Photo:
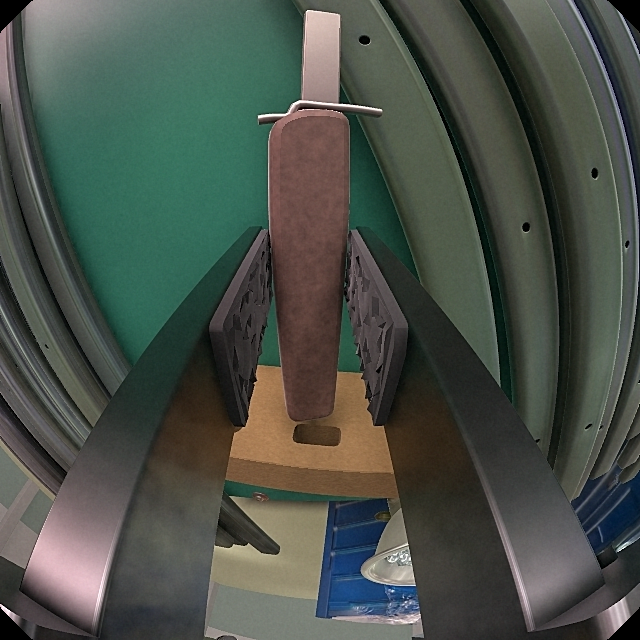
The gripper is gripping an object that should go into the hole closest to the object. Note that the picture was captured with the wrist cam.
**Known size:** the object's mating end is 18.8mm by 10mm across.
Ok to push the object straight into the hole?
No. Roll the object 20° clockwise, as seen from its tail end. Move the object 3 mm right and 3 mm closer to the camera. Then guide it straight in.
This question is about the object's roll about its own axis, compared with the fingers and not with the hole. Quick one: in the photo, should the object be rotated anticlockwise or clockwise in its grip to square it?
It should be rotated clockwise in its grip.
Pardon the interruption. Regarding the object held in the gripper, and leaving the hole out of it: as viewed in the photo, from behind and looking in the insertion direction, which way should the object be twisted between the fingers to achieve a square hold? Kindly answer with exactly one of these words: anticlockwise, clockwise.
clockwise
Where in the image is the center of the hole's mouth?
(317, 434)
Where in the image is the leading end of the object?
(309, 413)
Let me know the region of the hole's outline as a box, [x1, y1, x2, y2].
[292, 423, 341, 446]
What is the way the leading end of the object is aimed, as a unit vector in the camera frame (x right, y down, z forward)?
[-0.02, 0.89, 0.46]
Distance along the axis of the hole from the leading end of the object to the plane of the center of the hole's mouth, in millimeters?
10 mm
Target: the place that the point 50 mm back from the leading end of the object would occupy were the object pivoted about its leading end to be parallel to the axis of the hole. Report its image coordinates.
(308, 296)
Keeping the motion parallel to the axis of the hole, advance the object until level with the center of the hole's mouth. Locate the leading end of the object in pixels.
(310, 429)
